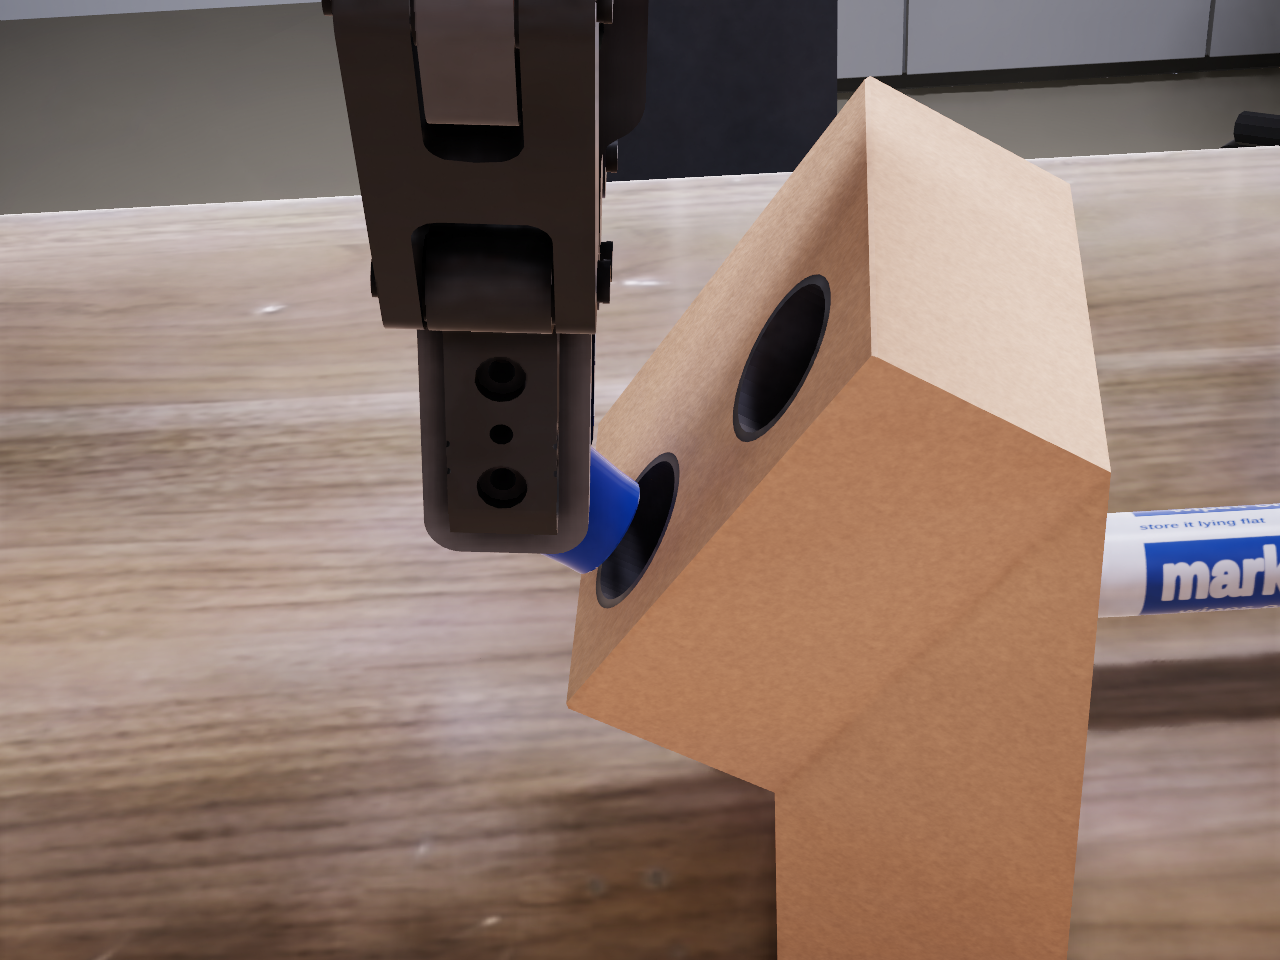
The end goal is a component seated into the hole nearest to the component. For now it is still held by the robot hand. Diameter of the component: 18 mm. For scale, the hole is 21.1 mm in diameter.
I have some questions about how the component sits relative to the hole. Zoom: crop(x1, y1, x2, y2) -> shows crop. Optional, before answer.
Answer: crop(470, 410, 770, 710)
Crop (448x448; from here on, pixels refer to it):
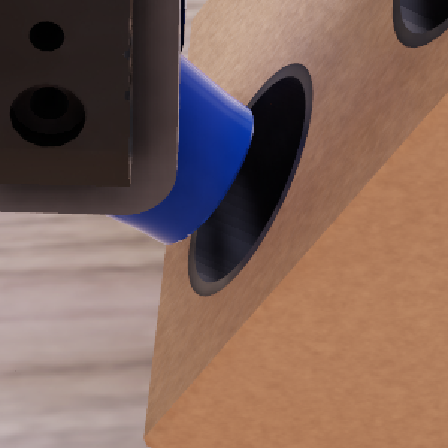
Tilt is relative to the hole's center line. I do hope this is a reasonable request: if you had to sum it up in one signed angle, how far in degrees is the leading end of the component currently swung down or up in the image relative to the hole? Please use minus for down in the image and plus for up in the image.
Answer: -7.9°
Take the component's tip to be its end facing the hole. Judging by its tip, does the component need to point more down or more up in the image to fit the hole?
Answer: up
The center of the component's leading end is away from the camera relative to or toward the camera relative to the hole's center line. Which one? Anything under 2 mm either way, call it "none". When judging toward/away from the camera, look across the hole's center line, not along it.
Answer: away
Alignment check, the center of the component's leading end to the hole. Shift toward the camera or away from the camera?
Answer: toward
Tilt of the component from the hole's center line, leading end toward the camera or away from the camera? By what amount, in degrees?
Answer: away, 0.8°
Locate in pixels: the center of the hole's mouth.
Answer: [249, 179]
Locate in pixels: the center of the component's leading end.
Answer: [208, 177]
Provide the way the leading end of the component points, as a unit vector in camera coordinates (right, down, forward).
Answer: [0.80, 0.51, 0.31]
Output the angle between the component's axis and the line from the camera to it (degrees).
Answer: 71.9°
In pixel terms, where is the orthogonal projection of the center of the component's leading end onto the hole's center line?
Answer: [224, 168]
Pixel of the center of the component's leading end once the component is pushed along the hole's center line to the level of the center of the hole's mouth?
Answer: [232, 187]
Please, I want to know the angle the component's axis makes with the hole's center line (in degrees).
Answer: 7.9°
